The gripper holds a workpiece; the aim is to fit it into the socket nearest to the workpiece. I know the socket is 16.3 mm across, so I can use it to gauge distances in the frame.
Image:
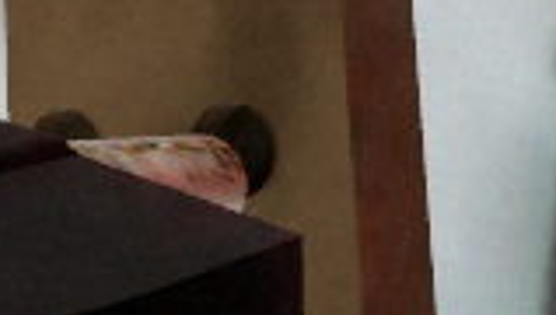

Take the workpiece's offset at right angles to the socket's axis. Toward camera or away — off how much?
1.7 mm toward the camera.

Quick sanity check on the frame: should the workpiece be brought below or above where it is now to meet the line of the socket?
Above

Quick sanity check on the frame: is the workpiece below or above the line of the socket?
Below
